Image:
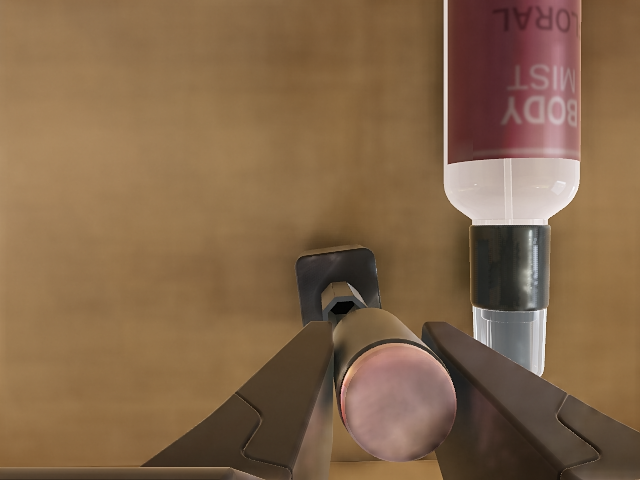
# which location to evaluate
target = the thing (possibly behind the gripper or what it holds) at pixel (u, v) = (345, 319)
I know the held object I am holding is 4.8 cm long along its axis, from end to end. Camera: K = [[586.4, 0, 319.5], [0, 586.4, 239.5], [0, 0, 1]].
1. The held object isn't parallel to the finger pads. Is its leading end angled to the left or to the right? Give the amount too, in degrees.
0°
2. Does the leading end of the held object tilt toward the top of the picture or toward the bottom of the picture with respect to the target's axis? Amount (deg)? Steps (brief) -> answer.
Leading end at (370, 348)
30 mm back along its center line: (385, 378)
If it were straight, that would be at (387, 387)
The difference has a component of 8.7 px toward the top of the picture
At about 6.23 px/mm, that's 8.7 / 6.23 = 1.4 mm
Its back end leans asin(1.4 / 30) = 3° that way, so its leading end points toward the bottom of the picture
So: down, 3°
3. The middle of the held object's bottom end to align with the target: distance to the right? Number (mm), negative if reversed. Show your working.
Leading end at (370, 348), target at (345, 319)
Gap along the axis ≈ 30.0 mm
Pushed straight on, it lands at (359, 324)
Its miss has a component of 13.9 px to the right
Scale that way ≈ 3.82 px/mm
Offset = 13.9 / 3.82 = 3.6 mm
So: -3.6
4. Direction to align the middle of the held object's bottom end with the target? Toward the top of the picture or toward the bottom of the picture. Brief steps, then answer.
Leading end at (370, 348), target at (345, 319)
Gap along the axis ≈ 30.0 mm
Pushed straight on, it lands at (359, 324)
Its miss has a component of 5.4 px toward the bottom of the picture
Scale that way ≈ 3.8 px/mm
Offset = 5.4 / 3.8 = 1.4 mm
So: up
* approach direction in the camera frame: [-0.01, -0.02, 1.00]
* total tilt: 3°
